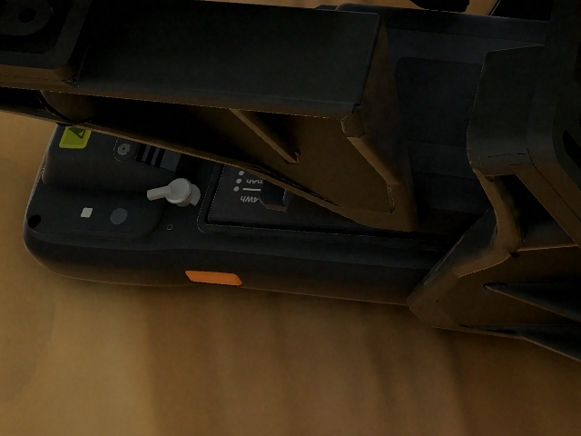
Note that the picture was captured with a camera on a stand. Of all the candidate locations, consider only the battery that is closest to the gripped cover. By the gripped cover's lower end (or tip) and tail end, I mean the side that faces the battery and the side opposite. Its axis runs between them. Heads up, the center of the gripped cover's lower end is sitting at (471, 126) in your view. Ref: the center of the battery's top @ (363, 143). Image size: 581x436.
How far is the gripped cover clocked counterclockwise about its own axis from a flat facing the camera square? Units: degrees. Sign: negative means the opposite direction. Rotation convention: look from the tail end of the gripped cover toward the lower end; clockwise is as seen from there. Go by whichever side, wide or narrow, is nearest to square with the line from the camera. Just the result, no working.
-13
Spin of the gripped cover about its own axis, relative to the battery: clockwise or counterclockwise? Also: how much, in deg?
1° counterclockwise
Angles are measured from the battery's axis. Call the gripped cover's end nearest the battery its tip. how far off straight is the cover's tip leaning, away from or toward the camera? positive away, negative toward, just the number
+4°
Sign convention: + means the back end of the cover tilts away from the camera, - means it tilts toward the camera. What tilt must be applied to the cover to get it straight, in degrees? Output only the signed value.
+4
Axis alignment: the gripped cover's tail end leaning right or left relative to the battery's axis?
Right
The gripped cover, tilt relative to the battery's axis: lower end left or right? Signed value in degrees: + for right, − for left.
-8
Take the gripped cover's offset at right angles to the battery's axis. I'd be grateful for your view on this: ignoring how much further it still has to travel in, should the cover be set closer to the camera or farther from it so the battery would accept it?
farther
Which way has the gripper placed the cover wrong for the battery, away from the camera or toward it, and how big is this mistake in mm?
Toward the camera, 15 mm.
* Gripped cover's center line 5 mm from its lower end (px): (471, 114)
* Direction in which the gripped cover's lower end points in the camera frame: [0.15, 0.50, 0.85]
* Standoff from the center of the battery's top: 10 mm
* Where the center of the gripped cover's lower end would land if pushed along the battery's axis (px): (479, 150)
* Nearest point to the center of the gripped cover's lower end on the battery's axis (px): (352, 119)
